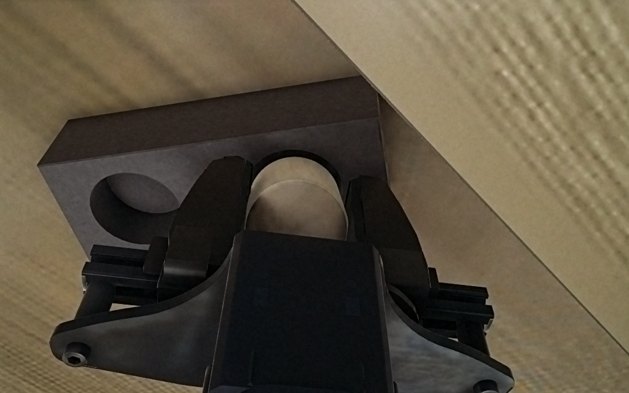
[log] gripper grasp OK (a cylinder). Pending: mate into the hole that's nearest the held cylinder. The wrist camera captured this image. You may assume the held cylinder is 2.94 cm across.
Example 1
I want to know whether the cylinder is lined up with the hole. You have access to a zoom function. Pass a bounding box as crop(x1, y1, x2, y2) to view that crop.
crop(190, 130, 410, 350)
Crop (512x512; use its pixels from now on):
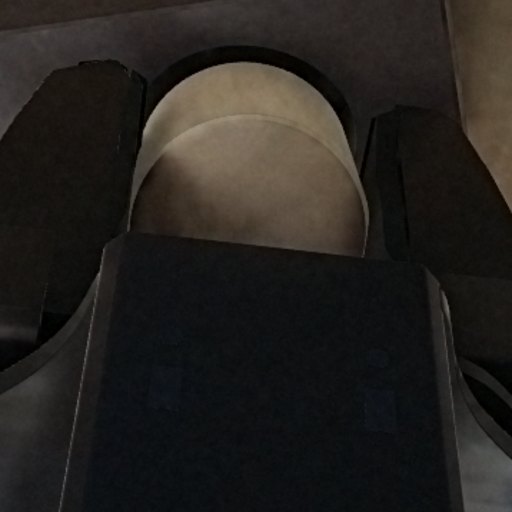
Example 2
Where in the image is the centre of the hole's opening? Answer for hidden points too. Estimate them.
(245, 139)
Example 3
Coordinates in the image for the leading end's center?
(243, 164)
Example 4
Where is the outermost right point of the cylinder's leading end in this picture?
(348, 174)
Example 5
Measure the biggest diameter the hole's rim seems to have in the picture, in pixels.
223 px
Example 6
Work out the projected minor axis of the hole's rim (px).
178 px
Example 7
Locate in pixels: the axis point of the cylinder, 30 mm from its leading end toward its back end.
(247, 233)
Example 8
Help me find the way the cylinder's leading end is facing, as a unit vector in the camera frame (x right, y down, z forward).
[-0.05, -0.27, 0.96]
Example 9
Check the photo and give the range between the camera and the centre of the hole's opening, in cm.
20.8 cm
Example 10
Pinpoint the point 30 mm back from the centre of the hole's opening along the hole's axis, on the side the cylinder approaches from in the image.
(230, 279)
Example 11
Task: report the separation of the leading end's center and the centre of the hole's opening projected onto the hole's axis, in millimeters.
8.2 mm
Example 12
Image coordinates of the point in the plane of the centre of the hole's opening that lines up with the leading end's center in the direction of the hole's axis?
(247, 129)
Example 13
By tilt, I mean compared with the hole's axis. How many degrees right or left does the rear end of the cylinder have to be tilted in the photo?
3° left.
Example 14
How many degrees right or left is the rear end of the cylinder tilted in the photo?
3° right.
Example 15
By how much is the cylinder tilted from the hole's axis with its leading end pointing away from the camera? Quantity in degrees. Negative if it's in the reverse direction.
22
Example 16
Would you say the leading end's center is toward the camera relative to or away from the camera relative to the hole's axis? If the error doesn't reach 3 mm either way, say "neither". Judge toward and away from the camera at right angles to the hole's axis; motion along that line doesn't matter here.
neither
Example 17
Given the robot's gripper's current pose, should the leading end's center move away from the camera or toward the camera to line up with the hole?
away
